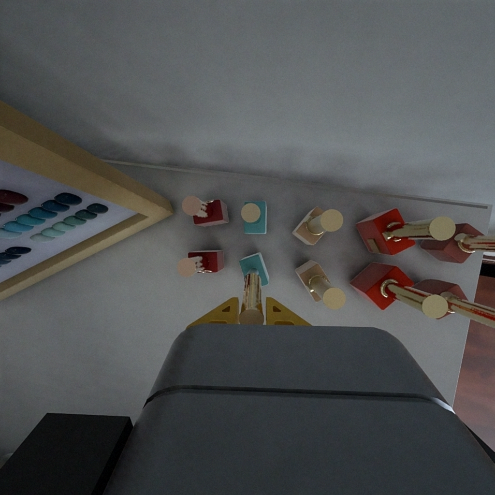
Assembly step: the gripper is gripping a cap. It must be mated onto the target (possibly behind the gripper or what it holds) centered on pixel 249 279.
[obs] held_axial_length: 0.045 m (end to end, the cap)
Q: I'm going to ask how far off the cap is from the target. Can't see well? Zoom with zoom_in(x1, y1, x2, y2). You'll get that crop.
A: zoom_in(200, 230, 300, 330)
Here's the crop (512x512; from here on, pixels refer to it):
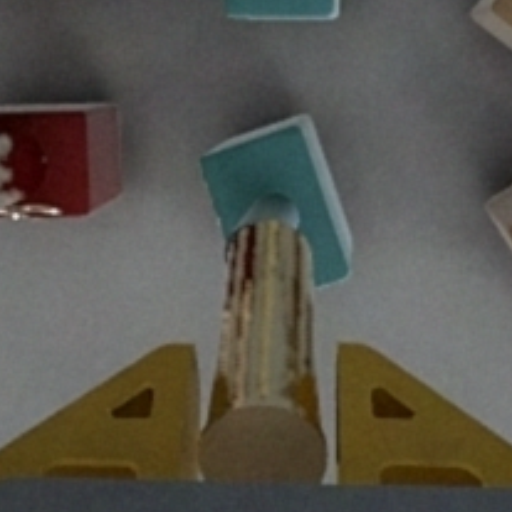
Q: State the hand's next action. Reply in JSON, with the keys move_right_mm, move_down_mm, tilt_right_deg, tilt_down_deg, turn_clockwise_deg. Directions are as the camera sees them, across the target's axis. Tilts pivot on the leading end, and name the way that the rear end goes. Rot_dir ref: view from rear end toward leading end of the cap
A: {"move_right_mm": -2.7, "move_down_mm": 0.2, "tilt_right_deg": -3, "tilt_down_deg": -20, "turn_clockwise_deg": 0}
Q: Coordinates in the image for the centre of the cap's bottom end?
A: [269, 257]
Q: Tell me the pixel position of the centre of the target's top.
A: [254, 253]
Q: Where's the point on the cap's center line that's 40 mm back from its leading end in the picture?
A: [263, 432]
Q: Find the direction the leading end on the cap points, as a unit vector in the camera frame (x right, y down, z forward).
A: [0.04, -0.37, 0.93]
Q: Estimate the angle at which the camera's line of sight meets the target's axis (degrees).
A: 12°
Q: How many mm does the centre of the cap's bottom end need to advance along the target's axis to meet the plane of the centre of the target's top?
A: Hard to tell when looking along the axis: about 0 to 9 mm. A side view would help.
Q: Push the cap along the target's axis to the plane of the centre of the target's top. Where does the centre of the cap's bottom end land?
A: [272, 252]
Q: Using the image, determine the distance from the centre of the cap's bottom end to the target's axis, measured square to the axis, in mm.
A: 3 mm
